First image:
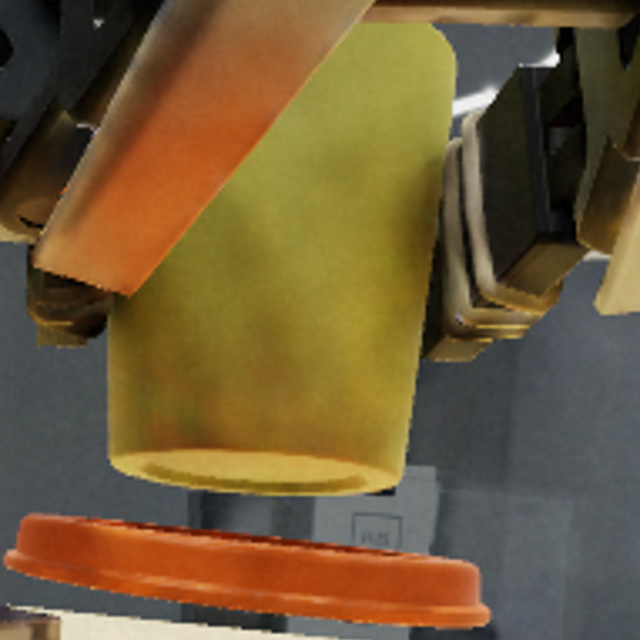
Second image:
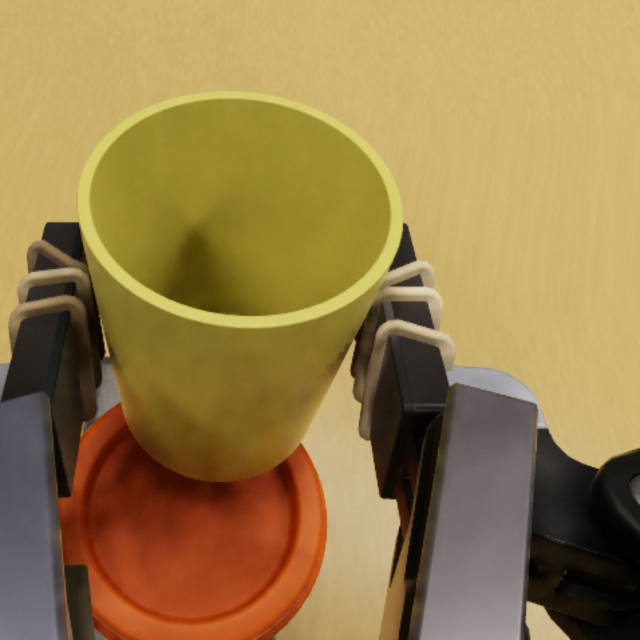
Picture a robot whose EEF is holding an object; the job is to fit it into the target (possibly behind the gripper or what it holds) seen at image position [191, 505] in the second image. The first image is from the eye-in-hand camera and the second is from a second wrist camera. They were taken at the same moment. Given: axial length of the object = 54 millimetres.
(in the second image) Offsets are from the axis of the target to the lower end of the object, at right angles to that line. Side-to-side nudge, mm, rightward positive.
-1.9 mm
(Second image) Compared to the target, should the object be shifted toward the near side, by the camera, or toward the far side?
Toward the near side, 19.2 mm.
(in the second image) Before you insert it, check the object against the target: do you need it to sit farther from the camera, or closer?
Closer
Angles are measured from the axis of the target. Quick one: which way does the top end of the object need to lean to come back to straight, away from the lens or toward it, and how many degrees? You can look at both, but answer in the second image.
Toward the lens, 7°
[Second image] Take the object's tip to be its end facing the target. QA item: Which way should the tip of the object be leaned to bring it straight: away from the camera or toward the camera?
The tip should be leaned 7° away from the camera.
